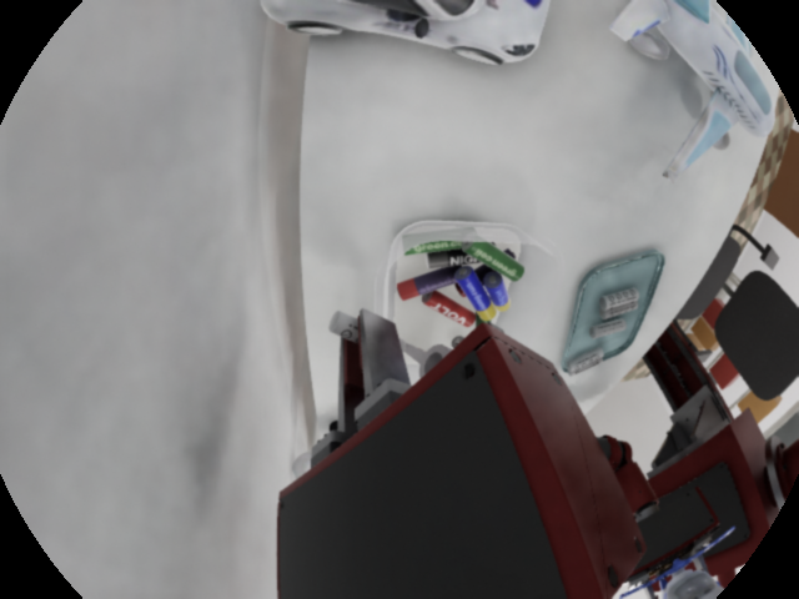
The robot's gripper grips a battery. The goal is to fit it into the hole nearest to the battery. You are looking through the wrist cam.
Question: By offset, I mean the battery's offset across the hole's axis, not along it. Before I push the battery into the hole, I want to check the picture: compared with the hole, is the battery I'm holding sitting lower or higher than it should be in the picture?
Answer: higher

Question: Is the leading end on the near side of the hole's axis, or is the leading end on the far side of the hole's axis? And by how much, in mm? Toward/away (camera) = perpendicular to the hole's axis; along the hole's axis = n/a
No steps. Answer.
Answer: 5.8 mm to the near side

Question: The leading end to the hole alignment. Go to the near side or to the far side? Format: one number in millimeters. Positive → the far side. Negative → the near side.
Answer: 5.8

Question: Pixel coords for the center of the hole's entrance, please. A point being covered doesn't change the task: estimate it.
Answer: [433, 364]

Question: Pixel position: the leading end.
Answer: [401, 350]

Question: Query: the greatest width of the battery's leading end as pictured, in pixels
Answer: 19

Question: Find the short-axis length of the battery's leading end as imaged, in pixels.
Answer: 10

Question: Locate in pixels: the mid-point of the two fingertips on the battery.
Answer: [367, 330]

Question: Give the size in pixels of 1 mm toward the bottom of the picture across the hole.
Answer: 1.4

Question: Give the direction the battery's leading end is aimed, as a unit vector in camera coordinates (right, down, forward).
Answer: [0.79, 0.41, 0.45]

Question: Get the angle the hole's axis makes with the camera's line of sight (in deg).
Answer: 52

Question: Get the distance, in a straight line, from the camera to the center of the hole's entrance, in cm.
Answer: 22.2 cm

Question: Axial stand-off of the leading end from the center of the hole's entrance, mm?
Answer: 33.7 mm

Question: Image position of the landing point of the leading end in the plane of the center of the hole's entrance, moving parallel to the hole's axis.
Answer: [438, 364]

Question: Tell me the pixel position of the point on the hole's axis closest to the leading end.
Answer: [396, 350]

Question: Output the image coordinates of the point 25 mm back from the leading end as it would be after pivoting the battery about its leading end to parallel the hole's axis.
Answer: [369, 336]
